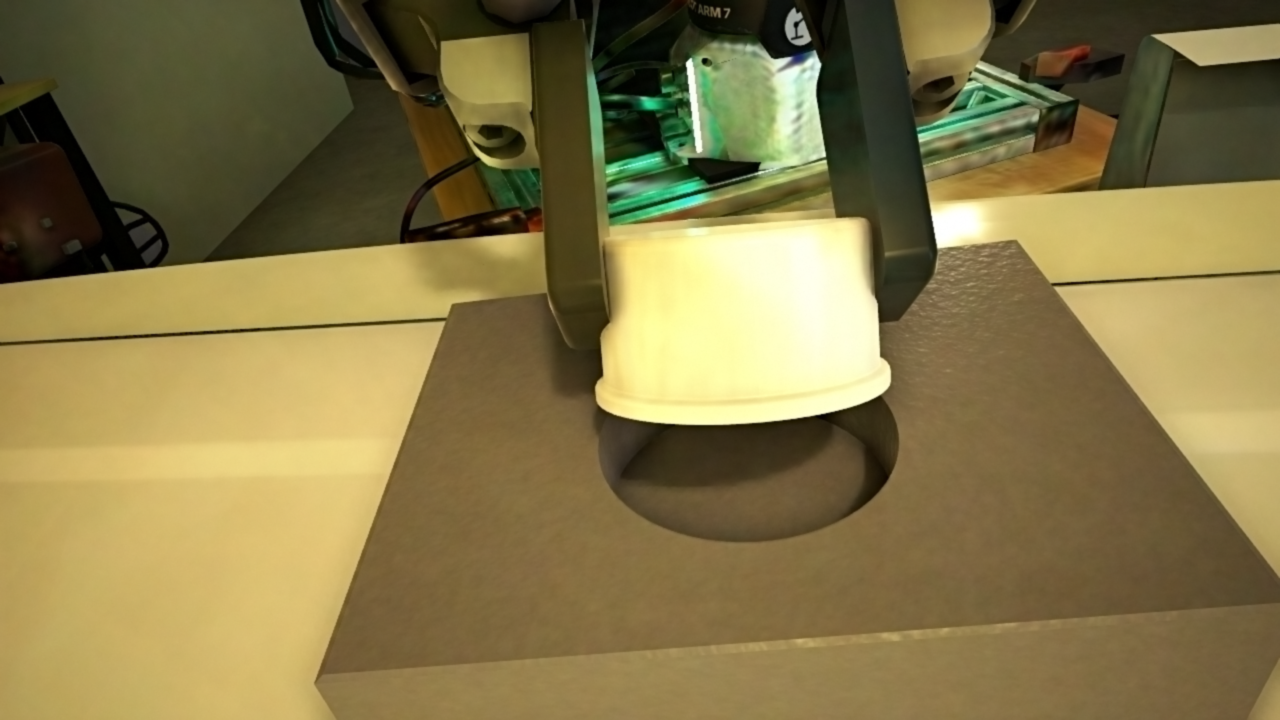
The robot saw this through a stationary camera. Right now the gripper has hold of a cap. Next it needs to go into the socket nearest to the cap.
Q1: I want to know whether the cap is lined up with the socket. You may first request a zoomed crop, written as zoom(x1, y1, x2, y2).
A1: zoom(520, 110, 1030, 620)
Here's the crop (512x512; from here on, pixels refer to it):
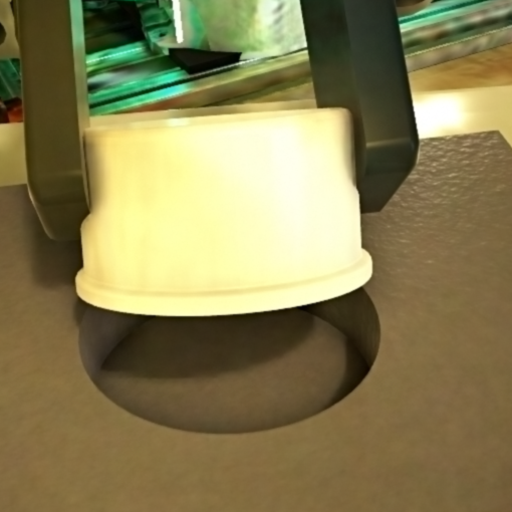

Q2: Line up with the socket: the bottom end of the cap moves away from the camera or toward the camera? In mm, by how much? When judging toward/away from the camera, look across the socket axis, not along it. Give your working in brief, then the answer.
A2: Leading end at (220, 277), socket at (224, 324)
Gap along the axis ≈ 8.3 mm
Pushed straight in, it lands at (224, 326)
Its miss has a component of 1.9 px toward the camera
Scale that way ≈ 4.89 px/mm
Offset = 1.9 / 4.89 = 0.4 mm
=> Away, 0.4 mm

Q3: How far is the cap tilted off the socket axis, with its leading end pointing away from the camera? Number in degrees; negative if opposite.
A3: -25

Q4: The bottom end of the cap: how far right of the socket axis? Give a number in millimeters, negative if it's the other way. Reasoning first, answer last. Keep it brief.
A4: Leading end at (220, 277), socket at (224, 324)
Gap along the axis ≈ 8.3 mm
Pushed straight in, it lands at (224, 326)
Its miss has a component of 0.3 px left
Scale that way ≈ 7.41 px/mm
Offset = 0.3 / 7.41 = 0.0 mm
=> 0.0

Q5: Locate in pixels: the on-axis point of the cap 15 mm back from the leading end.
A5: (212, 162)

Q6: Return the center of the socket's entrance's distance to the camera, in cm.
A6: 11.4 cm

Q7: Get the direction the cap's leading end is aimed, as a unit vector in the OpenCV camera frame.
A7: [0.09, 0.98, 0.19]

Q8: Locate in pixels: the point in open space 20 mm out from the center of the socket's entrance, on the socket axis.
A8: (214, 201)

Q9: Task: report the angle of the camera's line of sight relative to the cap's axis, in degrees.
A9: 77°

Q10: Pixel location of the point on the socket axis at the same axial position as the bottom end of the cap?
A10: (221, 276)
